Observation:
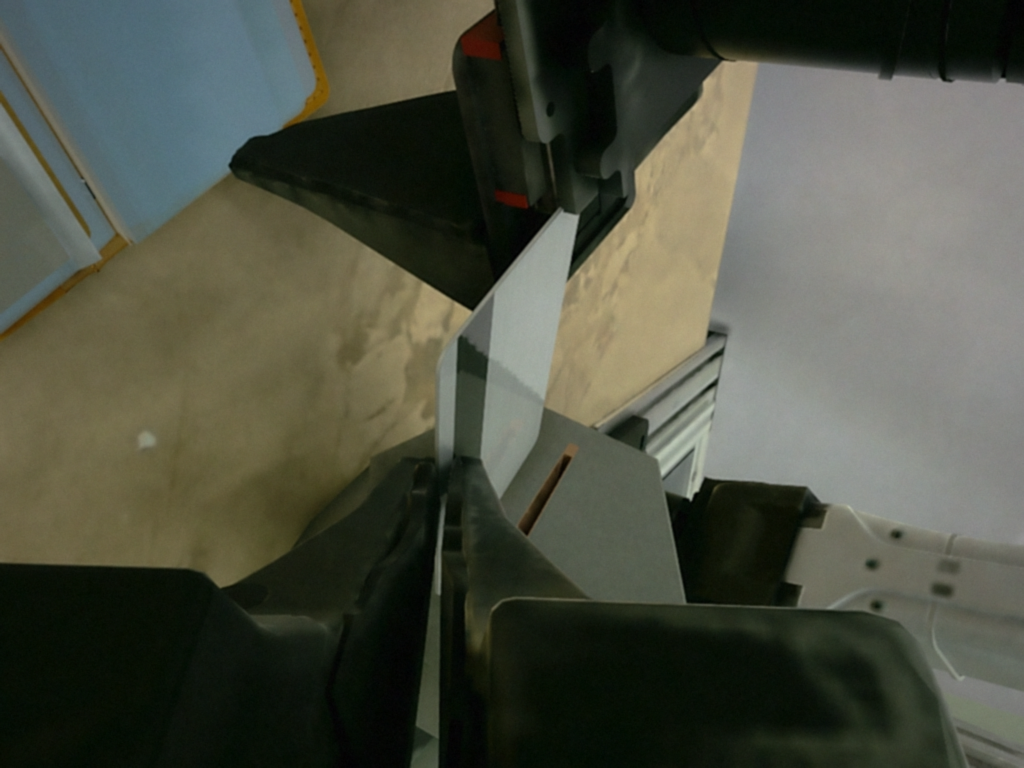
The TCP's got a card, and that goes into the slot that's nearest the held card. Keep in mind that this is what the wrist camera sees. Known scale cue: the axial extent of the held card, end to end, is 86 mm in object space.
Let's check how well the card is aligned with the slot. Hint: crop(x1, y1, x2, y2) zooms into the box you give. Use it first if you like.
crop(160, 130, 760, 730)
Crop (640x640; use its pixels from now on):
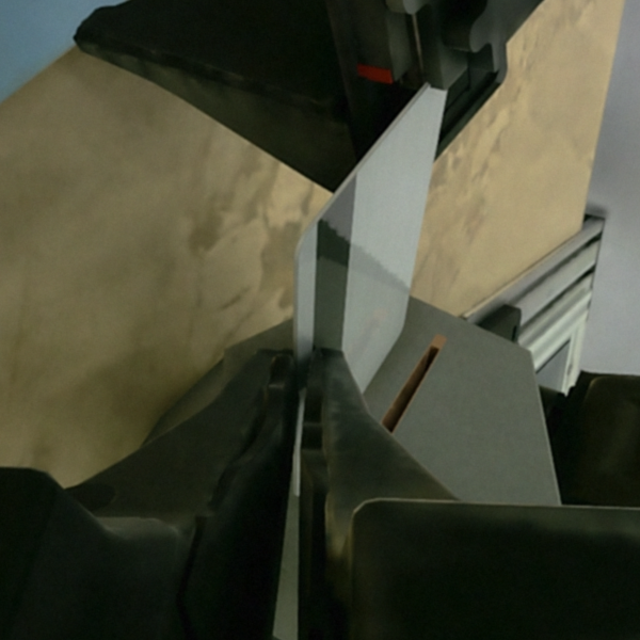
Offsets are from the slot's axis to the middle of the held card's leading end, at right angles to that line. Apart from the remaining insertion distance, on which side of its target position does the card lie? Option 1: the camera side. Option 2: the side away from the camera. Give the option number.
2
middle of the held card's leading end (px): [352, 407]
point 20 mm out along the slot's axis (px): [394, 388]
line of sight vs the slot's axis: 28°
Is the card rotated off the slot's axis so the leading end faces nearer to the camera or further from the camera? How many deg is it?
nearer, 1°
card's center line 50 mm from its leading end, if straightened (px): [369, 281]
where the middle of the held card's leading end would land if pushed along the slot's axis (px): [351, 417]
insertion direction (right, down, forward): [-0.09, 0.62, 0.78]
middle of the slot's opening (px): [385, 429]
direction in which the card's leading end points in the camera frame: [-0.08, 0.64, 0.77]
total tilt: 1°
